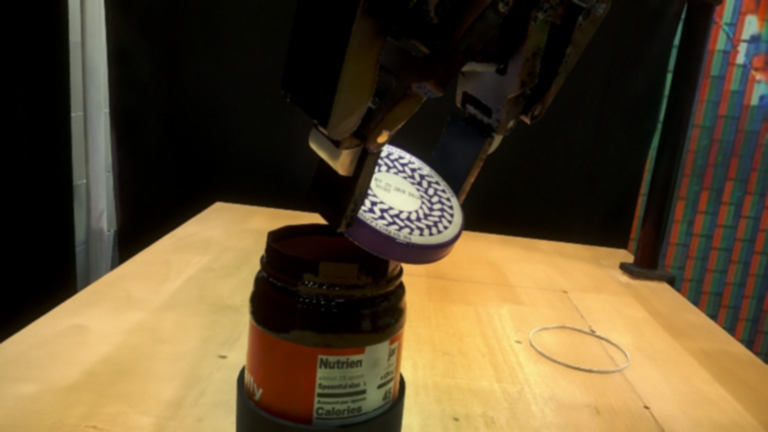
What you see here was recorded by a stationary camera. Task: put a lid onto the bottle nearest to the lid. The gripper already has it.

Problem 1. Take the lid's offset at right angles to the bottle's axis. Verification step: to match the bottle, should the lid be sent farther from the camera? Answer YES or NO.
YES
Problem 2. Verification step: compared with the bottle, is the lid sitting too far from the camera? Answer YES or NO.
NO
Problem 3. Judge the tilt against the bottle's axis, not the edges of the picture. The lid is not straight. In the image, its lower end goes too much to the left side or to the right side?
left
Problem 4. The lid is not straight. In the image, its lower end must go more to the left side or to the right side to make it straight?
right
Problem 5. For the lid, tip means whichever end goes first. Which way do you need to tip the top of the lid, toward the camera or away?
away
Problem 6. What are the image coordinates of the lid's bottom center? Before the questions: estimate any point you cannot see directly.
x=387, y=205
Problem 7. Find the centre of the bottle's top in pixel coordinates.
x=334, y=241
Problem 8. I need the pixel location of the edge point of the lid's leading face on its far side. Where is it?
x=399, y=166
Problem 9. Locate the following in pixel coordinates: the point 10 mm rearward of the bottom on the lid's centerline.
x=397, y=188
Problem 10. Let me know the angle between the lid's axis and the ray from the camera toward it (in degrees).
55
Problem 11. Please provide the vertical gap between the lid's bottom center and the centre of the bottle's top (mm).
19
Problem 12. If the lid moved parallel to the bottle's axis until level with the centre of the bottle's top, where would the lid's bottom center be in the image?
x=382, y=248
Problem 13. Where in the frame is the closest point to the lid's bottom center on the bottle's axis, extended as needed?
x=338, y=198
